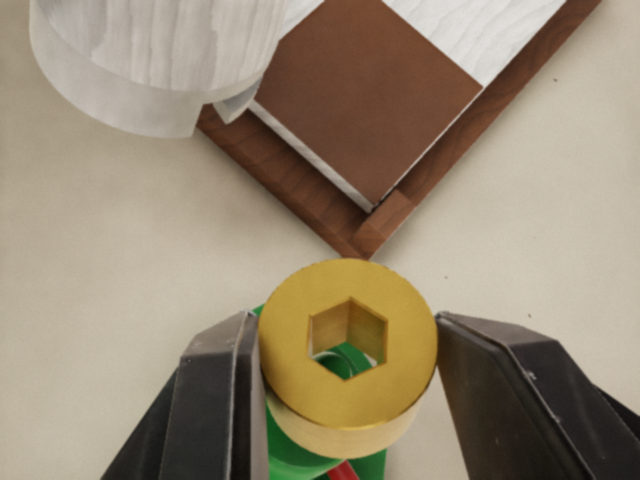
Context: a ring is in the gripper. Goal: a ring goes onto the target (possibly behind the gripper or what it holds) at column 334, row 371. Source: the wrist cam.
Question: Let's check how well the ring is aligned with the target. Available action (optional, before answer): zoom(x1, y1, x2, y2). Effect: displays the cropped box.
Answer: zoom(200, 200, 480, 480)
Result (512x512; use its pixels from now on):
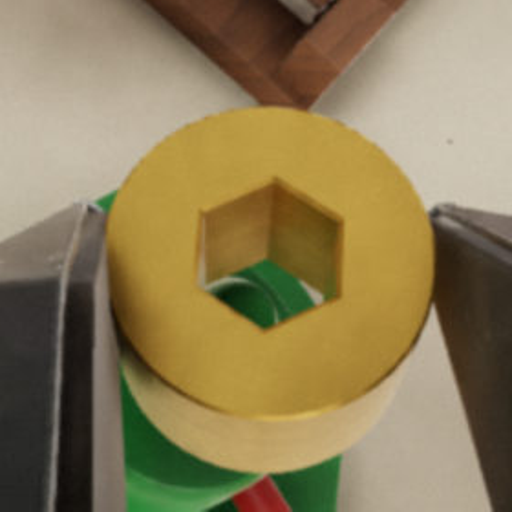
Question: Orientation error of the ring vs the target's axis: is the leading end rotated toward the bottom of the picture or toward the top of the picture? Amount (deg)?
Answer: Down, 2°
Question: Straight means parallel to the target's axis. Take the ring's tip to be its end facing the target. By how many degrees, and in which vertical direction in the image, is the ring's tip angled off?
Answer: 2° down
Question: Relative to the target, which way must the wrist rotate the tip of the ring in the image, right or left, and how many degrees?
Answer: Left, 18 degrees
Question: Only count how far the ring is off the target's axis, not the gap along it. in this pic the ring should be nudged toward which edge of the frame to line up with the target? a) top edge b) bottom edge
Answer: a
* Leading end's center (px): (262, 324)
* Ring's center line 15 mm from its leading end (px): (268, 261)
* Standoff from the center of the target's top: 5.4 mm
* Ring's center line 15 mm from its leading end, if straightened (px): (328, 270)
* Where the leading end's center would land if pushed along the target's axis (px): (241, 341)
